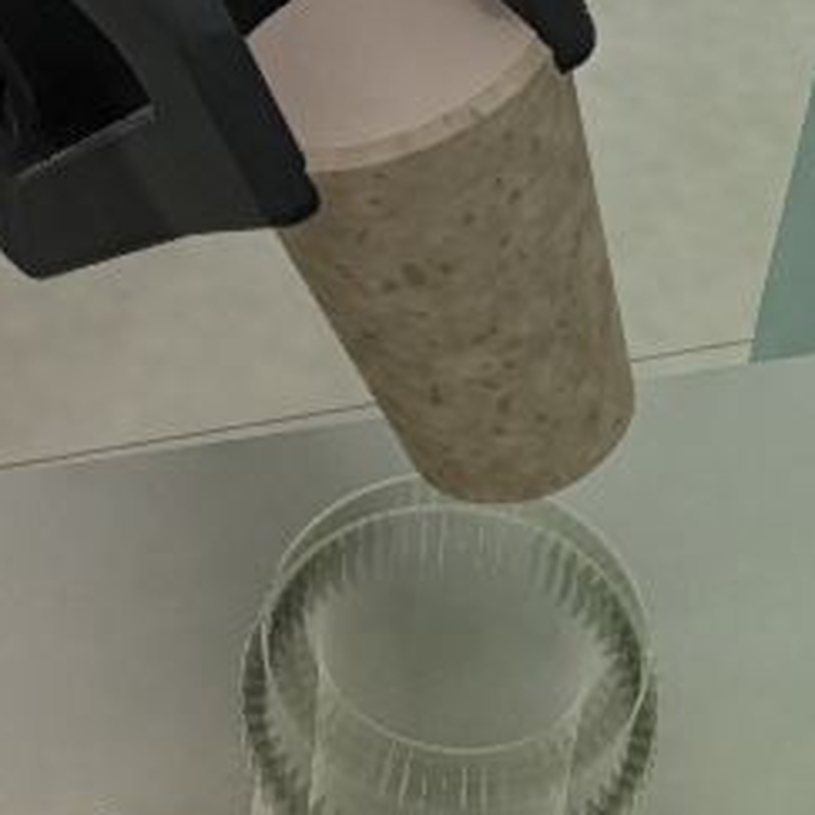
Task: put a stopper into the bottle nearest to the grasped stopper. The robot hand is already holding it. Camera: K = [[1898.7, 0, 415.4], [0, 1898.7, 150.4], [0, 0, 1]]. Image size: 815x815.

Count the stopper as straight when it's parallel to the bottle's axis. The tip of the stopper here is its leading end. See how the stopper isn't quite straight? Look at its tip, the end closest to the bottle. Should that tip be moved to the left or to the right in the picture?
Left

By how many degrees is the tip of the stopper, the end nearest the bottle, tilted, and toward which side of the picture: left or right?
21° to the right

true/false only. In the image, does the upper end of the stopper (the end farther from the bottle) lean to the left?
true

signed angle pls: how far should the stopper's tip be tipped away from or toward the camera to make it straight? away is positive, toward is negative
+2°

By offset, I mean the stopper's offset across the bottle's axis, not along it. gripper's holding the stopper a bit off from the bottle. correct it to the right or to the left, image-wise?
to the left

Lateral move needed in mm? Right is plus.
-2.9 mm

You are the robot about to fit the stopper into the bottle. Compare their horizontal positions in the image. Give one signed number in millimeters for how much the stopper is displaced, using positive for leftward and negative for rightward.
-2.9 mm

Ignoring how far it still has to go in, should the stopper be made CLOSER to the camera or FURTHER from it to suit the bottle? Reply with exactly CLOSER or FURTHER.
CLOSER

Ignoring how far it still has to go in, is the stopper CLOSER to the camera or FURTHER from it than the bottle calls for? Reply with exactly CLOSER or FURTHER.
FURTHER

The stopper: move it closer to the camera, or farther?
Closer
